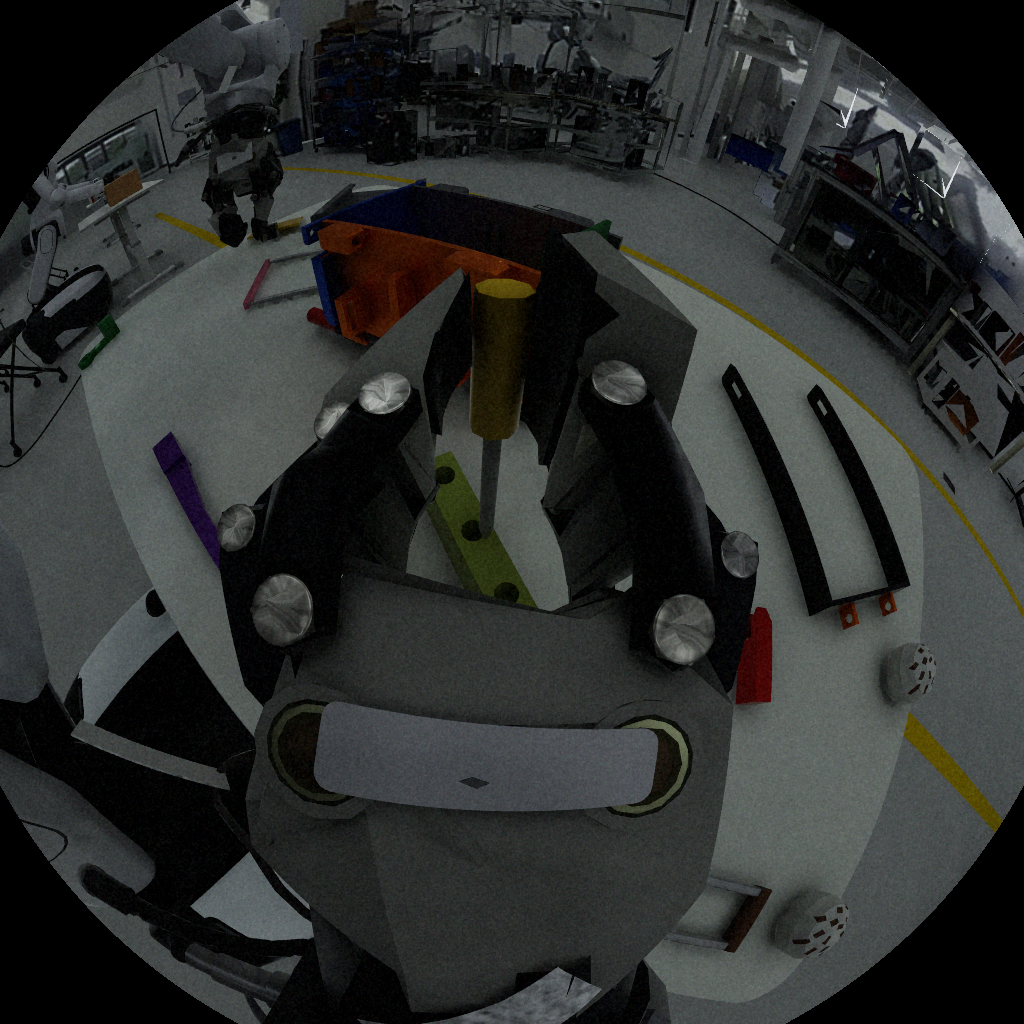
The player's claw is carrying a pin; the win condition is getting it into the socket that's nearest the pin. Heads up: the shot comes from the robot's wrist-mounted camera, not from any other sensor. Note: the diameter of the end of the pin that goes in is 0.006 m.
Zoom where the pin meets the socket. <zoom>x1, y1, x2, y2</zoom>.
<zoom>410, 490, 520, 600</zoom>
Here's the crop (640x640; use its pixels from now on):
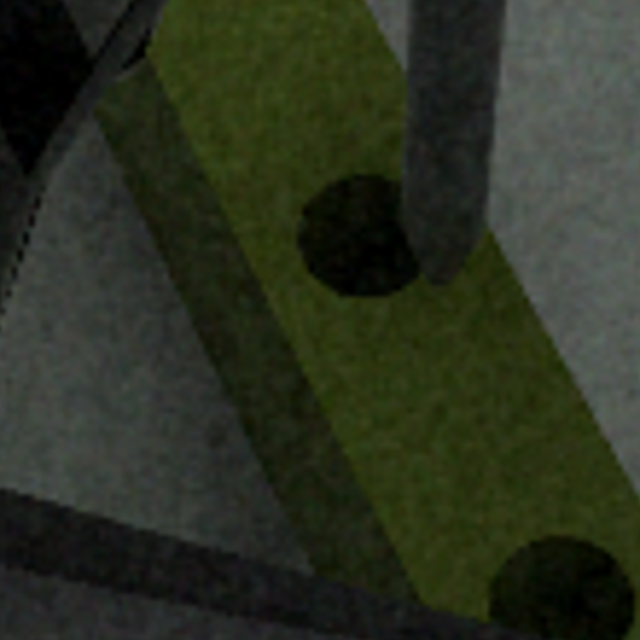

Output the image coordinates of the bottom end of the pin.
[439, 277]

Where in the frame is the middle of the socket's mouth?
[365, 235]

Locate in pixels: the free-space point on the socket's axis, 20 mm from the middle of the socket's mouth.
[368, 105]

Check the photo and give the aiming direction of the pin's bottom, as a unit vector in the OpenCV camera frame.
[-0.09, 0.62, 0.78]

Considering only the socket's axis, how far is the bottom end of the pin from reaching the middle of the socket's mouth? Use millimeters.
5.7 mm

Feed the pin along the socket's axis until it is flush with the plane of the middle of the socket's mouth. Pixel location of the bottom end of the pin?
[436, 309]

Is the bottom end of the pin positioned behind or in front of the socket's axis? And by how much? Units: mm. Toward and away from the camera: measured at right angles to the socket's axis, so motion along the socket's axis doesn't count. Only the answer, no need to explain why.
In front, 5.8 mm

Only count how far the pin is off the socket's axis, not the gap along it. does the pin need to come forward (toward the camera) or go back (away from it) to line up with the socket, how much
back, 5.8 mm

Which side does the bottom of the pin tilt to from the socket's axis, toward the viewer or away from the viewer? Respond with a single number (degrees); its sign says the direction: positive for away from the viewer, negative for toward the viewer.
-9

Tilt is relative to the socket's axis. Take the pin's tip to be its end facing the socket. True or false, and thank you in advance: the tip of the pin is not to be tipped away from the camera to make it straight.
False

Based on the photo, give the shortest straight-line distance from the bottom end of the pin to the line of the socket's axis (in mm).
8.0 mm
